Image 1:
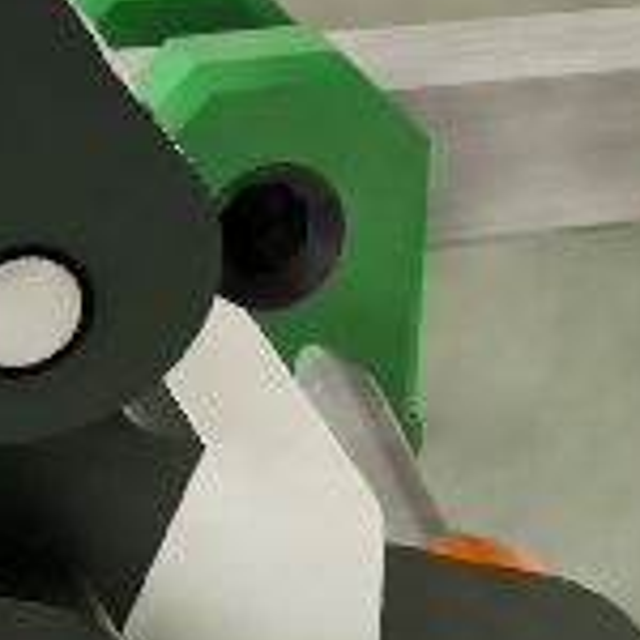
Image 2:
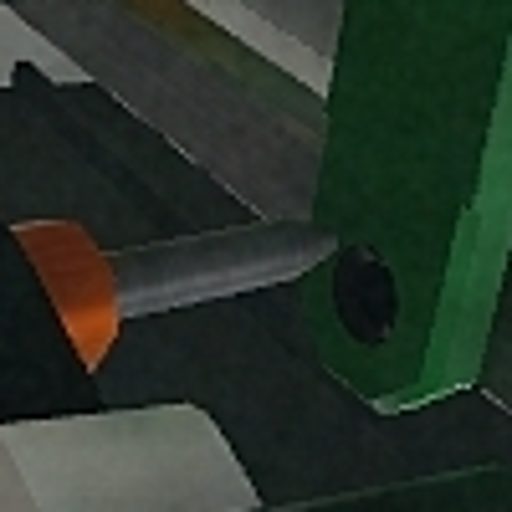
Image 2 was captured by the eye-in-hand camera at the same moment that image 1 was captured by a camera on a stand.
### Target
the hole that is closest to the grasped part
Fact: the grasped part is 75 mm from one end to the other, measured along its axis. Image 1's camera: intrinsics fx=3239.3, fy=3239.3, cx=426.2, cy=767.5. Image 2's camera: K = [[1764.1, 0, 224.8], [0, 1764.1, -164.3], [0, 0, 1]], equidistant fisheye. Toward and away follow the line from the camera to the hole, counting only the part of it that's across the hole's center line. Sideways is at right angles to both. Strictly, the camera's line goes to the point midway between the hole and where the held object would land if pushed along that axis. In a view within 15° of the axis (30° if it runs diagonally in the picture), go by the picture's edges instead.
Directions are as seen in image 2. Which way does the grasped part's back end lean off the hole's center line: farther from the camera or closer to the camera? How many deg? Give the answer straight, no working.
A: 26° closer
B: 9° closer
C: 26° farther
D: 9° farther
B

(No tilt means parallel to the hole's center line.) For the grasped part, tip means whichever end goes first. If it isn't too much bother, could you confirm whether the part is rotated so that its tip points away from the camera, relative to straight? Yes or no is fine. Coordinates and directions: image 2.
Yes

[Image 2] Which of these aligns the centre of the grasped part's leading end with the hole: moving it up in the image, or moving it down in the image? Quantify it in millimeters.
6.2 mm down

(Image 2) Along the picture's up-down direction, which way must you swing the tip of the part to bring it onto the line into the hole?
Downward

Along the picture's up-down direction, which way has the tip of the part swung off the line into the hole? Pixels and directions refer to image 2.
Upward

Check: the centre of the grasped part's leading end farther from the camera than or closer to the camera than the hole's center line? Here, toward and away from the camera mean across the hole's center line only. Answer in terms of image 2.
closer

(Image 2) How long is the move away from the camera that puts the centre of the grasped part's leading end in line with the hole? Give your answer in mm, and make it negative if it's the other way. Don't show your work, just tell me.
2.9
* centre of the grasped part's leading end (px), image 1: (315, 363)
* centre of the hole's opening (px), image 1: (271, 238)
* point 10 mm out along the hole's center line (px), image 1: (329, 296)
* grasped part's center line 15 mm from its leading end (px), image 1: (371, 476)
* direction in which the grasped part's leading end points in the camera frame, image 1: [-0.26, -0.57, 0.78]
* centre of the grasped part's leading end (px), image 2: (326, 239)
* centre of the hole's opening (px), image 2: (364, 295)
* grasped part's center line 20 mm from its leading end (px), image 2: (178, 272)
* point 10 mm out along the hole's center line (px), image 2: (285, 310)
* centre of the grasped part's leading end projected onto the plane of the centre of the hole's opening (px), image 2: (370, 232)
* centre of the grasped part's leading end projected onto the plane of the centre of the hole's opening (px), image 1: (284, 329)
